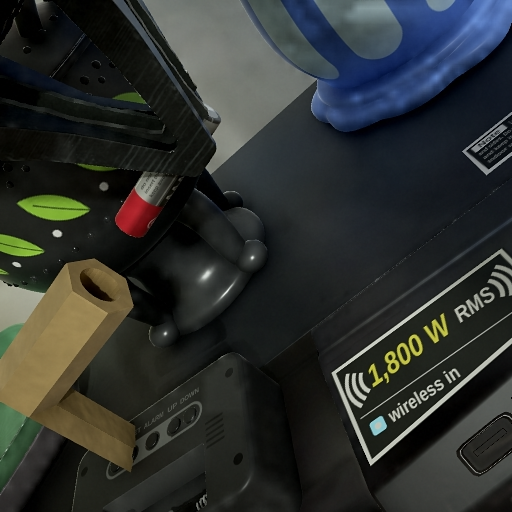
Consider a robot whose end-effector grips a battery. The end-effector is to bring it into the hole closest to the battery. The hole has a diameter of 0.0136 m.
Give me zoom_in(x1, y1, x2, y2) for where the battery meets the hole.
zoom_in(20, 120, 250, 350)
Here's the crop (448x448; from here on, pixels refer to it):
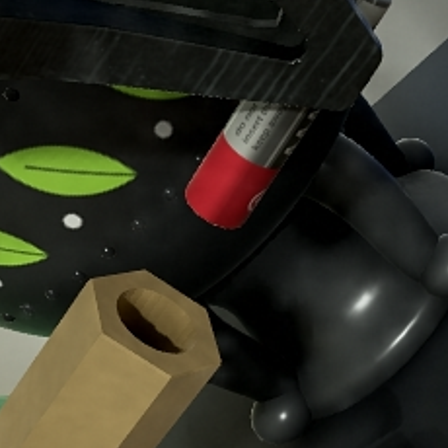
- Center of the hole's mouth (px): (157, 320)
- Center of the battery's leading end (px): (209, 213)
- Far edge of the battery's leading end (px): (219, 201)
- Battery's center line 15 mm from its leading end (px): (257, 140)
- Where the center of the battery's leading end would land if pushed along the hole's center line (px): (157, 286)
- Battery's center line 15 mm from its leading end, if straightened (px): (261, 142)
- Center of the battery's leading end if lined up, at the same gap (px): (211, 246)
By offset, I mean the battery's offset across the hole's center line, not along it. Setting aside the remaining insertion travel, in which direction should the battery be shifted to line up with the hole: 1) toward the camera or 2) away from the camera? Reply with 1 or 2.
1
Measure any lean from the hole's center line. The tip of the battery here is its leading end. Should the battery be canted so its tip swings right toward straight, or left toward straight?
Left
